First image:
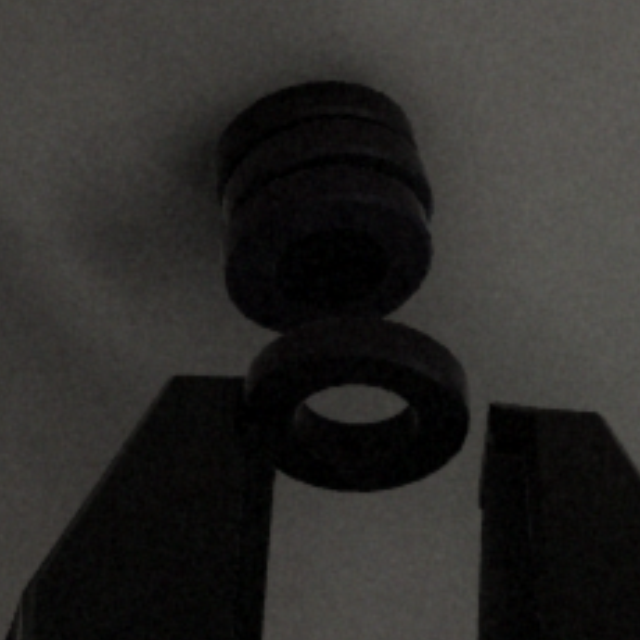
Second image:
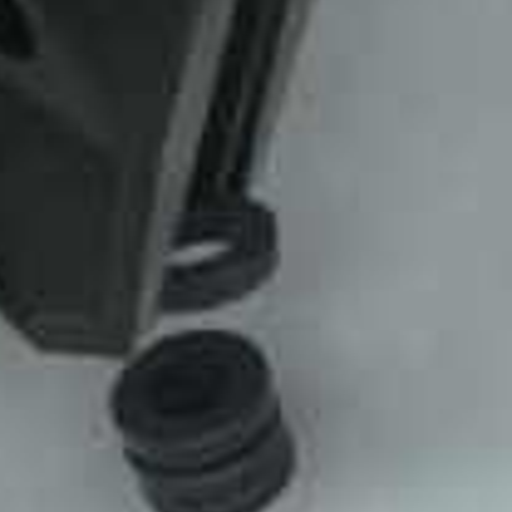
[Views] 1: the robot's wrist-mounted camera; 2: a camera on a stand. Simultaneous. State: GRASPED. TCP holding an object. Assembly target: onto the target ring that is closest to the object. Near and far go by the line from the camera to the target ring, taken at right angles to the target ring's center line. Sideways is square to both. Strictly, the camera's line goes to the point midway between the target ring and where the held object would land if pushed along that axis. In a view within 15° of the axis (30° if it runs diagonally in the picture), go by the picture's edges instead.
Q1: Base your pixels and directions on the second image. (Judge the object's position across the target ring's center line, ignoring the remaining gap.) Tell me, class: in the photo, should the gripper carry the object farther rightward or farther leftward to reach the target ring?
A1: It should carry it farther leftward.

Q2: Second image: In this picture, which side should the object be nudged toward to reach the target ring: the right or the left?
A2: It should be nudged toward the left.

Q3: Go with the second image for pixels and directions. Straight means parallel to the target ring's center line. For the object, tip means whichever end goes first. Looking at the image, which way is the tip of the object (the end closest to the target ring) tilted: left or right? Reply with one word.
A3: left

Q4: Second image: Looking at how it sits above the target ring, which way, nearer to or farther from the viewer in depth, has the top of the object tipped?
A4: Away from the viewer
